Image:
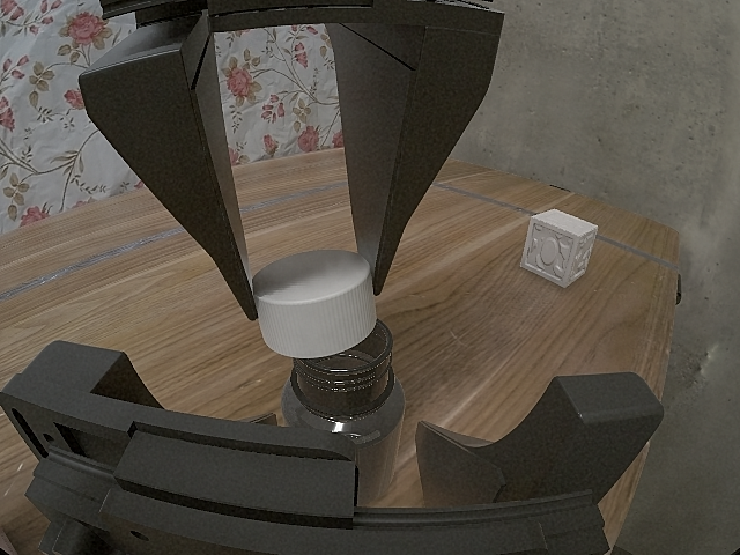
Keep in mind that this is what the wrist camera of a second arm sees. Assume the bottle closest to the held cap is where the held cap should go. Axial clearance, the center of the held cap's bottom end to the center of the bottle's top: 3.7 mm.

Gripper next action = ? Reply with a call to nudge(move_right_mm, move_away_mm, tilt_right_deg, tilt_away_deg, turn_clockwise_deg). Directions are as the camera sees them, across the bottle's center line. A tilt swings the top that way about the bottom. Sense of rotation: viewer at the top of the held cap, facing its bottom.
nudge(7.4, -2.5, 8, -4, 0)

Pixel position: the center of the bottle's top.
[342, 336]

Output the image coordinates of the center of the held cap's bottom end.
[319, 323]

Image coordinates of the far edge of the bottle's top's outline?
[340, 307]

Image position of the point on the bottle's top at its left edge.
[290, 337]

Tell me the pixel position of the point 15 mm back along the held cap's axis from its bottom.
[311, 281]

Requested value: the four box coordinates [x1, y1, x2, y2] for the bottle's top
[291, 308, 393, 371]

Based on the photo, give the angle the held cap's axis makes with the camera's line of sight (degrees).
58.7 degrees

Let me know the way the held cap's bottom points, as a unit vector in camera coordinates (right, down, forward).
[0.10, 0.90, 0.43]

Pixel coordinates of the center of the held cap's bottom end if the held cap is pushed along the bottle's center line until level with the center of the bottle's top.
[319, 332]

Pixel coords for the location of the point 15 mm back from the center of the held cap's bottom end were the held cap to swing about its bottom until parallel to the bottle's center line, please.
[317, 283]
